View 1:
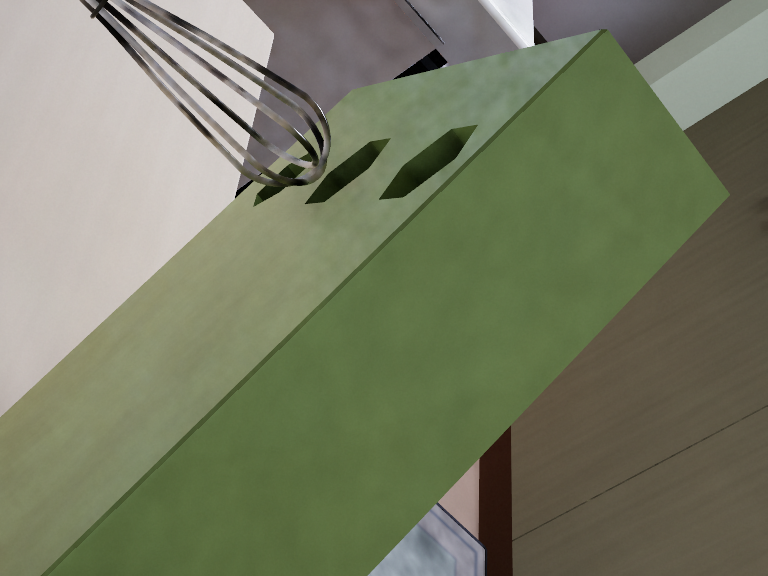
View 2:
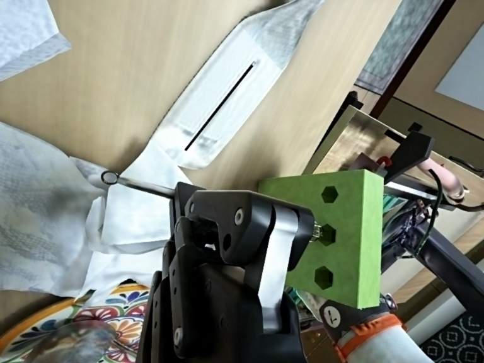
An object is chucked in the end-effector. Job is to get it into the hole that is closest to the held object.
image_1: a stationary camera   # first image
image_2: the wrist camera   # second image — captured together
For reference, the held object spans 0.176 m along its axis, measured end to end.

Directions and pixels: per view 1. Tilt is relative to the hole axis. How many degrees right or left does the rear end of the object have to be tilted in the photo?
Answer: 11.2° right.
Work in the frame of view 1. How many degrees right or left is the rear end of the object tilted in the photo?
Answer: 11.2° left.
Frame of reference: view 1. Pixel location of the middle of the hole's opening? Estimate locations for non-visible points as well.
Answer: (347, 171)
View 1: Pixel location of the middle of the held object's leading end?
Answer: (323, 173)
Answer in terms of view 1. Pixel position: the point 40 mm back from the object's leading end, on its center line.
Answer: (144, 28)
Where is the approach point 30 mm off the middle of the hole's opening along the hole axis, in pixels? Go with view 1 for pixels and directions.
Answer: (239, 40)
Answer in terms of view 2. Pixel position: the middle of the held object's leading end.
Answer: (321, 233)
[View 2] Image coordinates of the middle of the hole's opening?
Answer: (326, 235)
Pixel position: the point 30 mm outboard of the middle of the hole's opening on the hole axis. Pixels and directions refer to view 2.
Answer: (304, 231)
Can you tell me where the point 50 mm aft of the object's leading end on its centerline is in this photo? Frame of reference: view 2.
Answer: (275, 221)
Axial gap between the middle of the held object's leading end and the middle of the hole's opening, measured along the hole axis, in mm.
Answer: 2.6 mm
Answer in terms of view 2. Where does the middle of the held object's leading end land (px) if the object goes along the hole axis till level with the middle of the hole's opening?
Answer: (323, 233)
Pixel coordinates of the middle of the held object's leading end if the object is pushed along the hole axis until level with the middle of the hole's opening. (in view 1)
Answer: (332, 184)
